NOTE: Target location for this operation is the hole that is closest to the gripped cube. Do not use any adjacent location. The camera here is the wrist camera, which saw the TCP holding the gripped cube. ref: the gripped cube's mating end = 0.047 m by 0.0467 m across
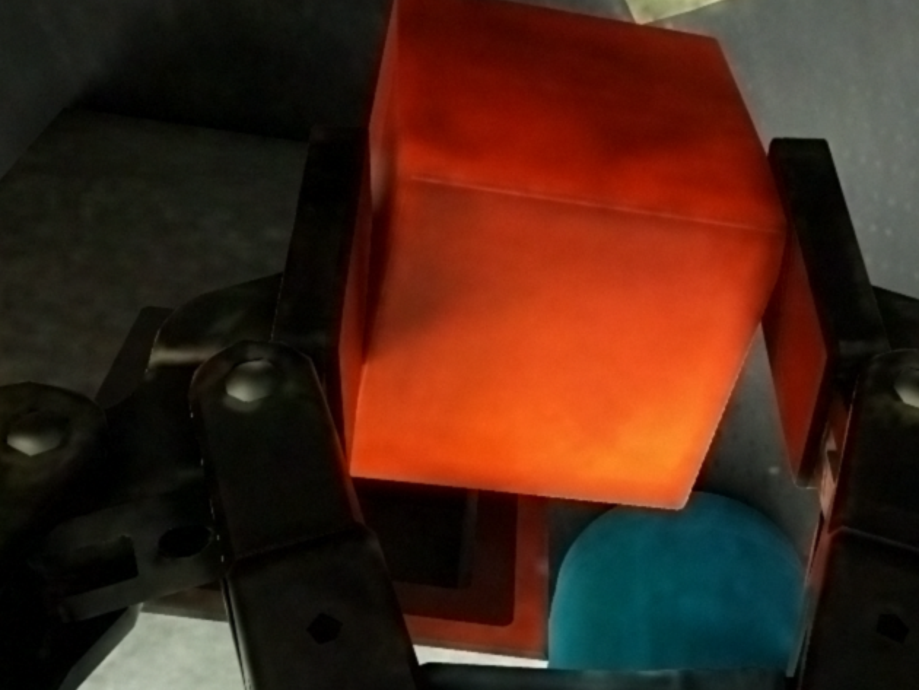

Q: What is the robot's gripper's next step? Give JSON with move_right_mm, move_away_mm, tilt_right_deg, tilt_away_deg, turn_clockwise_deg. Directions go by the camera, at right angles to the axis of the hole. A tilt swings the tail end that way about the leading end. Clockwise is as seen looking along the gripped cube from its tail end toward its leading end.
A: {"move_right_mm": -26.6, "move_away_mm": -2.9, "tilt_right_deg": -5, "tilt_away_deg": 8, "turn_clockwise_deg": 7}
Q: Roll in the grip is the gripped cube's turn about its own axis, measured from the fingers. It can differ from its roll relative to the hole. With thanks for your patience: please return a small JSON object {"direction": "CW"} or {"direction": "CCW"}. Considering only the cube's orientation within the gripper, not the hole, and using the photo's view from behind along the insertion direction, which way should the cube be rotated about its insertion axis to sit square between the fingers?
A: {"direction": "CW"}
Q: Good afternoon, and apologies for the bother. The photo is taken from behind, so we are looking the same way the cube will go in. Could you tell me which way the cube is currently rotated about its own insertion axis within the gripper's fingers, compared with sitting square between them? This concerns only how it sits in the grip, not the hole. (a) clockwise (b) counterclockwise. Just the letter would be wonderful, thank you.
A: b
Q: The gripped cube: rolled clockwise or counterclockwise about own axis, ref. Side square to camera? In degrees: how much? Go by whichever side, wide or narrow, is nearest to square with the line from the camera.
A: counterclockwise, 15 degrees
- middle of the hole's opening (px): (303, 444)
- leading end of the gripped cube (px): (501, 374)
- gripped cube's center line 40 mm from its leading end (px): (571, 143)
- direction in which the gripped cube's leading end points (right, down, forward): [-0.25, 0.83, 0.51]
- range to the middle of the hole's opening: 20.2 cm
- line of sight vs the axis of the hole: 53 degrees
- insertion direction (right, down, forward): [-0.16, 0.90, 0.39]
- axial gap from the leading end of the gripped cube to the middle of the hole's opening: 14.1 mm
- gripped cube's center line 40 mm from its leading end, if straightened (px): (545, 119)
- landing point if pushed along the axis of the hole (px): (487, 454)
